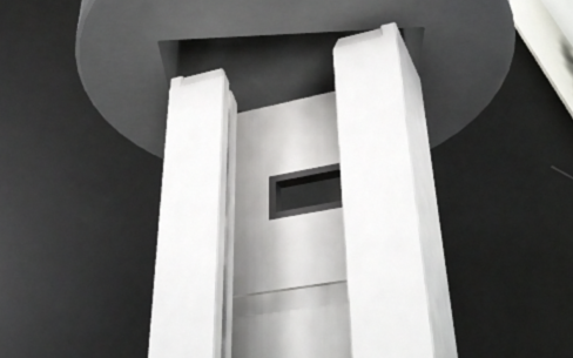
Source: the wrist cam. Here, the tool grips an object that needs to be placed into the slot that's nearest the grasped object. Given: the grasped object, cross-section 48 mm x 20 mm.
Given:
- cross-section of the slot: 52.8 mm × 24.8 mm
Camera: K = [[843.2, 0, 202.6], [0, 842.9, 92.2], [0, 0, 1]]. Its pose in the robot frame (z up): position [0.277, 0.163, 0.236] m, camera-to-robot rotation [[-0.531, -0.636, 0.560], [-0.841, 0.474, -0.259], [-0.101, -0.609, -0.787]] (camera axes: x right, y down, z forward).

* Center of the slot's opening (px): (290, 73)
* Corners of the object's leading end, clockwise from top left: (170, 77), (395, 20), (420, 79), (210, 126)
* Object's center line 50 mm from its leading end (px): (300, 308)
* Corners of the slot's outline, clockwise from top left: (157, 40), (424, 26), (414, 103), (174, 113)
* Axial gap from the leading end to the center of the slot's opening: 1 mm
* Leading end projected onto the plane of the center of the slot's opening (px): (293, 73)
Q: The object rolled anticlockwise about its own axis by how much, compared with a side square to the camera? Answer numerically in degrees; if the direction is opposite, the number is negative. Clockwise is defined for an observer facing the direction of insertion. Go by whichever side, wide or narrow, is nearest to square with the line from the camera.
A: +19
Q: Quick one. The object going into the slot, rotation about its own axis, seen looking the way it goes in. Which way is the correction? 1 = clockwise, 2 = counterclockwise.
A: 1
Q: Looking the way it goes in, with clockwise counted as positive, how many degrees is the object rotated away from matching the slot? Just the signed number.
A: -19
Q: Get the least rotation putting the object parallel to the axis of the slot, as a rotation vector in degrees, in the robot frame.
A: [1, 1, 1]
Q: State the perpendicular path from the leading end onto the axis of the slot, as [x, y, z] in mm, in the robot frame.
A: [0.4, 0.5, 0.1]
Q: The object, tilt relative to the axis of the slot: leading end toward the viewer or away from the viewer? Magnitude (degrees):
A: Toward, 2 degrees
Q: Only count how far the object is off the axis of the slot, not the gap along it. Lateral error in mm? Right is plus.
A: 1 mm
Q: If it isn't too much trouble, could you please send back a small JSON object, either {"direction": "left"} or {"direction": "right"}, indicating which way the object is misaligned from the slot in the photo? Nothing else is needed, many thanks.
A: {"direction": "right"}
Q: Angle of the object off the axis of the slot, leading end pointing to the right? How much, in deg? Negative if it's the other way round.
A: +1
